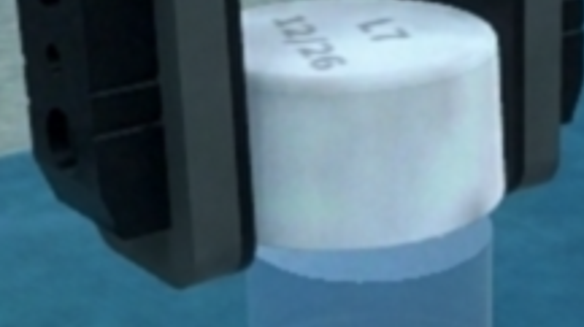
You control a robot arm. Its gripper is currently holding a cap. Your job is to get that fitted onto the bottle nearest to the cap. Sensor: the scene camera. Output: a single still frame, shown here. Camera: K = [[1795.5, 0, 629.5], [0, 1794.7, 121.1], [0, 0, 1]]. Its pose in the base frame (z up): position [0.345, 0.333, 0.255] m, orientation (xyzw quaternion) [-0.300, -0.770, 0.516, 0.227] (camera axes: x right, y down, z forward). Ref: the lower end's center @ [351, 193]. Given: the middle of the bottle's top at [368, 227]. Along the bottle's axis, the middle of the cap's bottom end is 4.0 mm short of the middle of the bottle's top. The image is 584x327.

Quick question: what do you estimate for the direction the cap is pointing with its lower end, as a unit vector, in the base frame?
[0.01, 0.06, -1.00]
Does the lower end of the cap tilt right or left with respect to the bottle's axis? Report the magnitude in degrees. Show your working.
Lower end at [351, 193]
10 mm back along its center line: [346, 102]
If it were straight, that would be at [349, 104]
The difference has a component of 2.9 px left
At about 9.82 px/mm, that's 2.9 / 9.82 = 0.3 mm
Its upper end leans asin(0.3 / 10) = 2° that way, so its lower end points right
Final answer: right, 2 deg
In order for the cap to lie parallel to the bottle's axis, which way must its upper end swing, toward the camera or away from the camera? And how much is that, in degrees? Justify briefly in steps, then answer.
Lower end at [351, 193]
10 mm back along its center line: [346, 102]
If it were straight, that would be at [349, 104]
The difference has a component of 1.9 px away from the camera
At about 3.47 px/mm, that's 1.9 / 3.47 = 0.5 mm
Its upper end leans asin(0.5 / 10) = 3° that way, so its lower end points toward the camera
Final answer: toward, 3 deg
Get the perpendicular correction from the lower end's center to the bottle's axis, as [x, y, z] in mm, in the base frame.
[-1.5, 1.0, 0.0]
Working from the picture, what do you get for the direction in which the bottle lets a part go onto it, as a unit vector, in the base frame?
[0.00, 0.00, -1.00]
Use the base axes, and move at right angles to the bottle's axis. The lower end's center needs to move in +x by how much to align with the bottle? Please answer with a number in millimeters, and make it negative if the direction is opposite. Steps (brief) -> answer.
Move right ≈ 1.8 mm, along [-0.81, 0.59, 0.00]
Move away from the camera ≈ 0.1 mm, along [-0.59, -0.81, 0.00]
x: 1.8 × -0.81 + 0.1 × -0.59 = -1.5 mm
Final answer: -1.5
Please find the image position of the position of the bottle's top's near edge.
[370, 282]
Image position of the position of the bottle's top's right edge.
[492, 224]
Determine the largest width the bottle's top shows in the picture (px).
248 px
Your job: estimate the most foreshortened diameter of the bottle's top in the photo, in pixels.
103 px
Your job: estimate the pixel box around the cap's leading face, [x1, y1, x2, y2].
[194, 142, 504, 252]
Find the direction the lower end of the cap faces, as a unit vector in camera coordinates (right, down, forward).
[0.00, 0.95, 0.32]
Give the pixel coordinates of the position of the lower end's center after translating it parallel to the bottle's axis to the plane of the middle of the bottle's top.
[351, 227]
